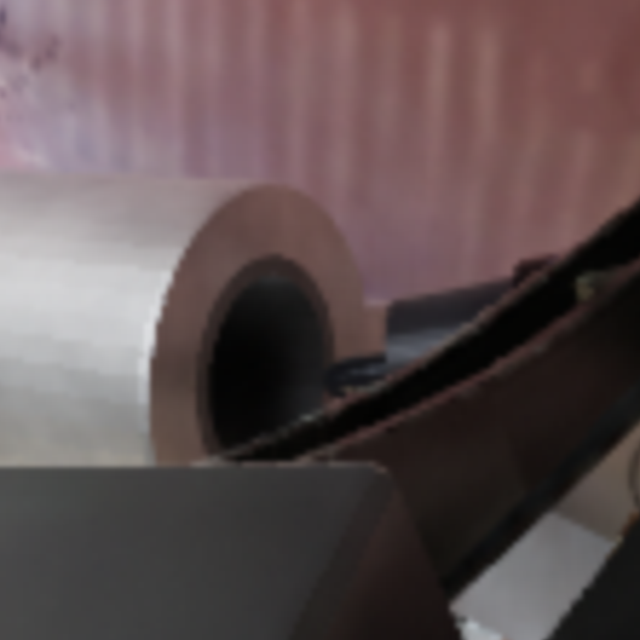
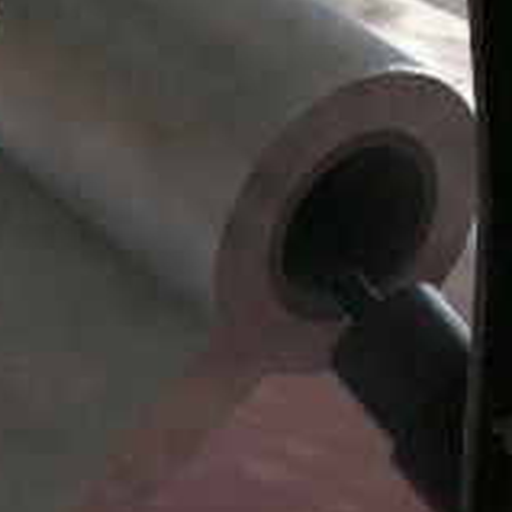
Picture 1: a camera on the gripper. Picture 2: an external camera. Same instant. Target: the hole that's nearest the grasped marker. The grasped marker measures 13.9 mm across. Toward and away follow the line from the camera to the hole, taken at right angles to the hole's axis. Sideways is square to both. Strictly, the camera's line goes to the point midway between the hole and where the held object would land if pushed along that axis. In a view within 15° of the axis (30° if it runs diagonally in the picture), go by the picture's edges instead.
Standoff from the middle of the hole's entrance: 2.2 mm
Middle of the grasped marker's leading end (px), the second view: (334, 273)
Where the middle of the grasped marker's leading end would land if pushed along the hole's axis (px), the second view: (319, 261)
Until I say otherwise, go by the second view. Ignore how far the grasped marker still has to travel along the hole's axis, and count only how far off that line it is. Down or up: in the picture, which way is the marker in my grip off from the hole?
down
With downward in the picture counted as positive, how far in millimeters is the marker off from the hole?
+4.4 mm
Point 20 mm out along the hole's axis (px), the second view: (503, 334)
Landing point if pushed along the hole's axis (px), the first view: (301, 381)
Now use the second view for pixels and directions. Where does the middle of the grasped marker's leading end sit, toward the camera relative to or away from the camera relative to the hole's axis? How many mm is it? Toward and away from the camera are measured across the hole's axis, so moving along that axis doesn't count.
1.2 mm toward
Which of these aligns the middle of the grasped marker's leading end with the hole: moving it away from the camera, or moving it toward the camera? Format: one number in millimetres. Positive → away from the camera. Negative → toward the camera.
1.2
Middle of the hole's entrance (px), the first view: (270, 377)
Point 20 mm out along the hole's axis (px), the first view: (499, 399)
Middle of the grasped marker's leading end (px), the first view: (324, 383)
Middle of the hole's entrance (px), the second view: (355, 227)
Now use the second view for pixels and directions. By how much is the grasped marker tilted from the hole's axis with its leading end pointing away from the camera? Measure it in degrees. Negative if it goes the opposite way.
-11.6
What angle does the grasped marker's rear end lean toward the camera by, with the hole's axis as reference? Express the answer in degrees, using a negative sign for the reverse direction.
-11.6
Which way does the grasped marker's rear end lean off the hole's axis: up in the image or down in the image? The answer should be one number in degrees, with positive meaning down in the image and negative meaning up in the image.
11.6
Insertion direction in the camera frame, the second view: [-0.65, -0.46, 0.61]
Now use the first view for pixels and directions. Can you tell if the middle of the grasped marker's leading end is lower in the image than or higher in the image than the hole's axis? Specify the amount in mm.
0.0 mm
